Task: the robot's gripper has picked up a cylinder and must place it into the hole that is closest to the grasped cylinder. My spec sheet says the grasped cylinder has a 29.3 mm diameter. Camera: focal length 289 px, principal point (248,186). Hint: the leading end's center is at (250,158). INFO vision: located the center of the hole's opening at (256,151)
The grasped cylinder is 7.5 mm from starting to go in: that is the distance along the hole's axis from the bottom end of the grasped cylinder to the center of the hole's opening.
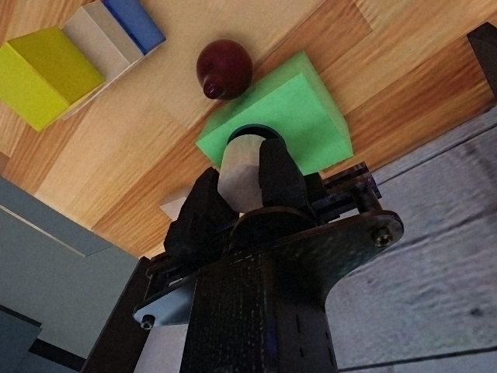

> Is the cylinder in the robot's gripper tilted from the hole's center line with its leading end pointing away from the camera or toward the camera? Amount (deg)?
Away, 5.5°

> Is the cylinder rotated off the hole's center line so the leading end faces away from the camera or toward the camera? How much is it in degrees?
Away, 5.5°

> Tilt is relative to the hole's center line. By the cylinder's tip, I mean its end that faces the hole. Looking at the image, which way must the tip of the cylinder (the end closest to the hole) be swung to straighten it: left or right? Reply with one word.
right

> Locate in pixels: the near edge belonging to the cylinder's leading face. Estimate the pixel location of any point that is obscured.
(256,134)

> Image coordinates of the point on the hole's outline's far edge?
(251,171)

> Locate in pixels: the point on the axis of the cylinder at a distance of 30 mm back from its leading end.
(248,191)

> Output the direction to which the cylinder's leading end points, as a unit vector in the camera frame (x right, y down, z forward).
[0.03, -0.59, 0.80]

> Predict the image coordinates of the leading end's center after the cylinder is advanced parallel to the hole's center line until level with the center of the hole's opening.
(252,150)

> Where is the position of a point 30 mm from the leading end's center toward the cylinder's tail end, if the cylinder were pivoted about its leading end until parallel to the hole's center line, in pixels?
(240,193)
